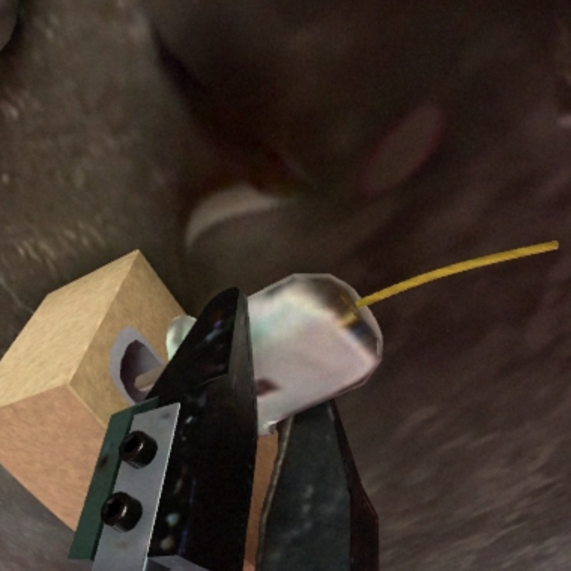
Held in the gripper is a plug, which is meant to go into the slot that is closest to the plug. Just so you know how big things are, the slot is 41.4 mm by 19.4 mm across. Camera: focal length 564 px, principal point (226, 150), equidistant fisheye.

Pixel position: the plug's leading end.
(162, 405)
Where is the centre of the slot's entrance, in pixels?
(171, 408)
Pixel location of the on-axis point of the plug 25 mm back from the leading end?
(251, 368)
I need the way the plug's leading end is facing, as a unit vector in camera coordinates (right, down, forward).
[-0.81, 0.51, 0.28]
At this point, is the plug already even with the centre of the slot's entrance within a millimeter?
no
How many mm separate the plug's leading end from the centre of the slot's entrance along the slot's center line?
6.5 mm
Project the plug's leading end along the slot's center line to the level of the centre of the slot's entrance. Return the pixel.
(140, 412)
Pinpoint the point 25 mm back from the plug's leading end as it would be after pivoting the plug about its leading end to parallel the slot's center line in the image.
(255, 371)
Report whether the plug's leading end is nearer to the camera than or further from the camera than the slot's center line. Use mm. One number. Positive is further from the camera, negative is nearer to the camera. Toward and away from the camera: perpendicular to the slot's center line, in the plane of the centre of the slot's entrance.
-14.3
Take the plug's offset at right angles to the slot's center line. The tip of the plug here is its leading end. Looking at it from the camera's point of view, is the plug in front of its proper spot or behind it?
front
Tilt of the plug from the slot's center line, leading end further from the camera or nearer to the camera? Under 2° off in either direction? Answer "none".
further
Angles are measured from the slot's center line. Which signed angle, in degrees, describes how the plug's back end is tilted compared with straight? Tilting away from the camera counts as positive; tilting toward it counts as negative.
-2.8°
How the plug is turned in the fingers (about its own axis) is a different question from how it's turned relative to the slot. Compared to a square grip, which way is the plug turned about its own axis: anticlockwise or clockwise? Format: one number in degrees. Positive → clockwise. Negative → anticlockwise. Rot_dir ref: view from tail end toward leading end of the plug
-1.3
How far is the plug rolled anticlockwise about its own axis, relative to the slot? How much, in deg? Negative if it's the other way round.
11.1
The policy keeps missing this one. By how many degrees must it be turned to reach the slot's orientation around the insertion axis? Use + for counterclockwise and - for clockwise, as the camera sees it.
-11.1°
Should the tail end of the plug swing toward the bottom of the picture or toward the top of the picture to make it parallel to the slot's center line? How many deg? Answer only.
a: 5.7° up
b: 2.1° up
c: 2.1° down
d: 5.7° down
c
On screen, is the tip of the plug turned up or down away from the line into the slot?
down
